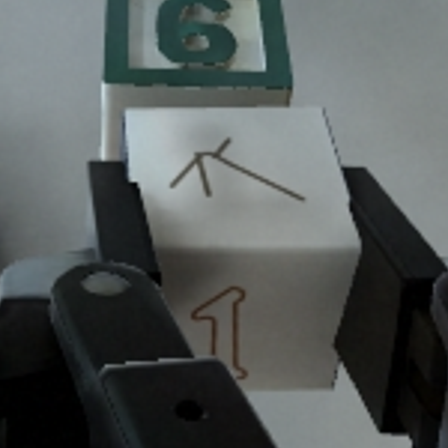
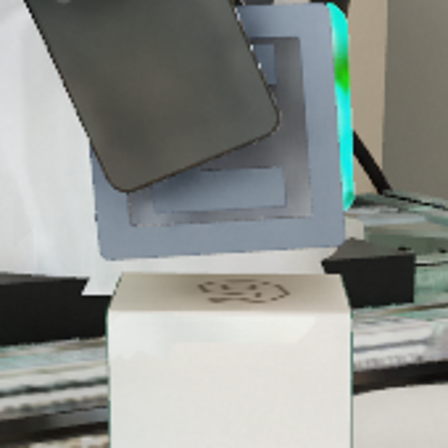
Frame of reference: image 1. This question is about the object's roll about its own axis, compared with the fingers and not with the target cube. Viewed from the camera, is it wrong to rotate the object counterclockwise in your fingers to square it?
Yes

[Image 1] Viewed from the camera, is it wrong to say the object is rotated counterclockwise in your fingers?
No

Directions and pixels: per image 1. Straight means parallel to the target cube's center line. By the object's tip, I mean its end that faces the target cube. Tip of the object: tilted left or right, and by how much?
Left by 5°

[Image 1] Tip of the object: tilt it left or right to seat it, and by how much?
Right by 5°

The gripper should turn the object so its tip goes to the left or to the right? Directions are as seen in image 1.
So the tip goes to the right.

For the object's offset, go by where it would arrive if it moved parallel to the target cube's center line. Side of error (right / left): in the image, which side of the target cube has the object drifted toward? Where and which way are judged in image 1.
Right

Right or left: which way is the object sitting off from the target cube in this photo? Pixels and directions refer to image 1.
right

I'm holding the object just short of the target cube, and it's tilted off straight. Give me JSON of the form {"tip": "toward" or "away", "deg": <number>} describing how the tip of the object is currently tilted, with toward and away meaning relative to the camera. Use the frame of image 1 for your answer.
{"tip": "away", "deg": 5}

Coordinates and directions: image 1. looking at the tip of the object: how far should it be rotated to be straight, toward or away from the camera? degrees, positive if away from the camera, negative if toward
-5°

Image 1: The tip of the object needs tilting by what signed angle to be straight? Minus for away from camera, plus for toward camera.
+5°
